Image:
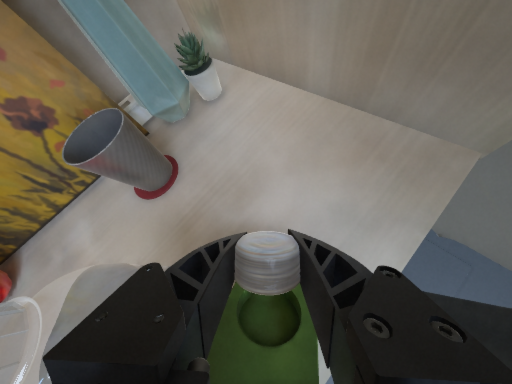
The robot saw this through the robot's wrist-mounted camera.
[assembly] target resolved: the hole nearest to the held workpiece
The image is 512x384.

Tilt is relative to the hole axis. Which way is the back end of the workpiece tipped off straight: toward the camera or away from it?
The back end is tipped away from the camera.
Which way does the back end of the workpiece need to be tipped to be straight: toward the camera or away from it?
The back end needs to be tipped toward the camera.
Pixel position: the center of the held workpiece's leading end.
(267, 272)
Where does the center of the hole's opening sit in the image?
(268, 307)
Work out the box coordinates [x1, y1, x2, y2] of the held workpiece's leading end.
[234, 257, 301, 296]
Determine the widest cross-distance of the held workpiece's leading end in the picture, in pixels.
68 px
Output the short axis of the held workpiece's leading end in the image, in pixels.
39 px
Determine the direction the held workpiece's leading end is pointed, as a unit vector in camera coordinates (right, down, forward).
[0.02, 1.00, 0.09]
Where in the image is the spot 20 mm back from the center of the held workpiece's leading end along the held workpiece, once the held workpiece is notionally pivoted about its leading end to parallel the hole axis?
(266, 247)
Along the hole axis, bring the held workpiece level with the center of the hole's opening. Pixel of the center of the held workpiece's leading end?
(267, 308)
